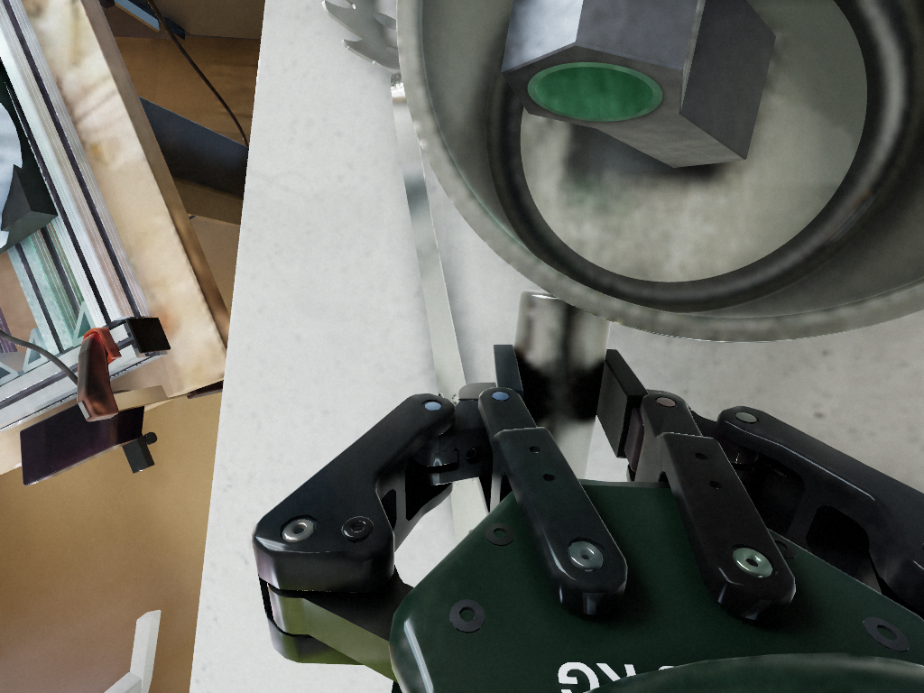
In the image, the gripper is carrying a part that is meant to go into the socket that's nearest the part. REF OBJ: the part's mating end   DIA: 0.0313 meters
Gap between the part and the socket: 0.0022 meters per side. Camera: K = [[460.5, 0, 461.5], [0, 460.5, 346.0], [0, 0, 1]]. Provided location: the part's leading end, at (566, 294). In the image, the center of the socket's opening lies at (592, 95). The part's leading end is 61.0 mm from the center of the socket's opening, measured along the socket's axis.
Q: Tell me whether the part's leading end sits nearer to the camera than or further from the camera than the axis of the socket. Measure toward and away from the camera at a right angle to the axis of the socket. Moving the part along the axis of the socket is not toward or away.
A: Further

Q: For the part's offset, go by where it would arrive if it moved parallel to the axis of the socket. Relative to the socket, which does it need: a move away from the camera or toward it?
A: toward

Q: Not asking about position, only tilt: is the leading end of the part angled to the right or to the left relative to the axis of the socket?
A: Left

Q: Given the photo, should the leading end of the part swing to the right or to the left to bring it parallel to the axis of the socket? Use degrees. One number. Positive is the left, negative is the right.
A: -3

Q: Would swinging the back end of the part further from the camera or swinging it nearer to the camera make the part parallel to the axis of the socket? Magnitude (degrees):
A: Nearer, 4°
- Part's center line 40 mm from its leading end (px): (551, 406)
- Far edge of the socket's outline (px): (589, 118)
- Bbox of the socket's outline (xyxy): [535, 66, 653, 118]
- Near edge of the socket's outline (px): (597, 67)
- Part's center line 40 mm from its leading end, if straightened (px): (544, 406)
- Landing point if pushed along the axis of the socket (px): (604, 106)
